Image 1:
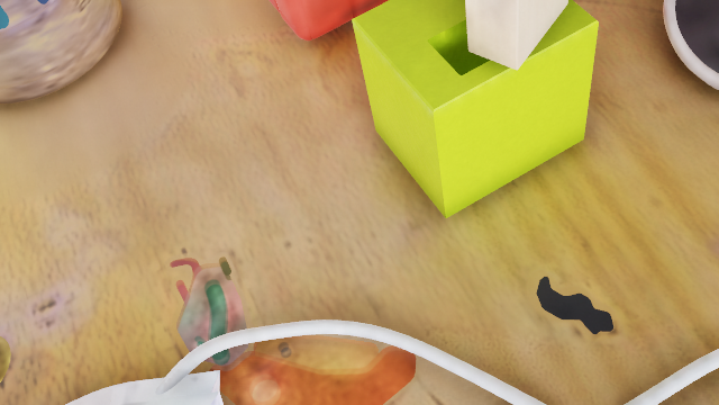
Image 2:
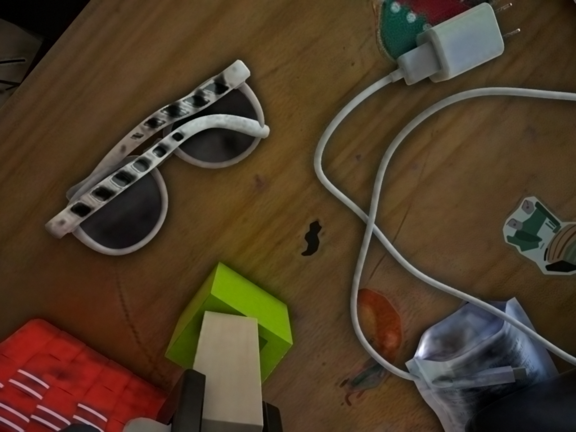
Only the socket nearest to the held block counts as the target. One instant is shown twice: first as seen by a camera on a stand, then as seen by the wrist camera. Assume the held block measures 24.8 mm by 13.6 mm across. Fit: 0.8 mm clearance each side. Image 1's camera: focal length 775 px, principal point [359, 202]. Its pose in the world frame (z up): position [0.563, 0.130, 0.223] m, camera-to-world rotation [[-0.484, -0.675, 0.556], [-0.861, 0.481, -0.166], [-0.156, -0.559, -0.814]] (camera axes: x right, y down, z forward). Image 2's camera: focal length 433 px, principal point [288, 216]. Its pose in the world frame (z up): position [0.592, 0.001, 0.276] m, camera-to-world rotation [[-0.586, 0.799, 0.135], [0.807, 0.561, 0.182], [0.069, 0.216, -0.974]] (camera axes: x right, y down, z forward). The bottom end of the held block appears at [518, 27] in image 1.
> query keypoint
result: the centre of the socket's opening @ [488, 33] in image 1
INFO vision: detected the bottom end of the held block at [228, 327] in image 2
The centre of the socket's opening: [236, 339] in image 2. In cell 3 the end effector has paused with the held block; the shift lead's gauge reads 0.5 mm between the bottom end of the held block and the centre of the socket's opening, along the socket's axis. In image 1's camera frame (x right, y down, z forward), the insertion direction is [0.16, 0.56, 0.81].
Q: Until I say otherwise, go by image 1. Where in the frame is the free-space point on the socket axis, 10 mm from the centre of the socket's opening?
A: [487, 2]

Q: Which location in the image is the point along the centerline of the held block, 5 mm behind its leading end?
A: [518, 12]

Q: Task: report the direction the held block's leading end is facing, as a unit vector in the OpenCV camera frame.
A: [0.16, 0.54, 0.83]

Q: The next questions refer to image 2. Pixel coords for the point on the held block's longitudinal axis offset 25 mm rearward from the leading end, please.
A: [226, 355]

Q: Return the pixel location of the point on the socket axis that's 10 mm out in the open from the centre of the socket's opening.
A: [235, 350]

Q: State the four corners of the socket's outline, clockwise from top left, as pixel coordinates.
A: [222, 312], [268, 341], [250, 365], [204, 337]

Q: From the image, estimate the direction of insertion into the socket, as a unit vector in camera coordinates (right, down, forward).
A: [-0.07, -0.22, 0.97]

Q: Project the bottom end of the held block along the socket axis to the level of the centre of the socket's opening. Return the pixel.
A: [228, 327]

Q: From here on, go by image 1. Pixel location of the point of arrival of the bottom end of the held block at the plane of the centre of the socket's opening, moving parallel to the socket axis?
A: [518, 29]

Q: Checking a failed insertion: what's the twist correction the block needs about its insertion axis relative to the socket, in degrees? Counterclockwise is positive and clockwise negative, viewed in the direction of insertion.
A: -24°

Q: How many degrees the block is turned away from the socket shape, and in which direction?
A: 24° counterclockwise

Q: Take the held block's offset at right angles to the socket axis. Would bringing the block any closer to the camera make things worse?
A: No

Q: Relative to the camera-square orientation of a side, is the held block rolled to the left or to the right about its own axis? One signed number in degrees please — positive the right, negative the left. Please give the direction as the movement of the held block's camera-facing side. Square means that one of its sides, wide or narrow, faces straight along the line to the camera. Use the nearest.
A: -29

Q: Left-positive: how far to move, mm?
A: 7.2 mm

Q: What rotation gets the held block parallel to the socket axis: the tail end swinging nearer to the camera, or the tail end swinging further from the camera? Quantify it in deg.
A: 1° further

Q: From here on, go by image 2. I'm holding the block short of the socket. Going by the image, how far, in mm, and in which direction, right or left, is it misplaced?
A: 4.2 mm, left

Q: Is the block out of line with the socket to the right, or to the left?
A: left
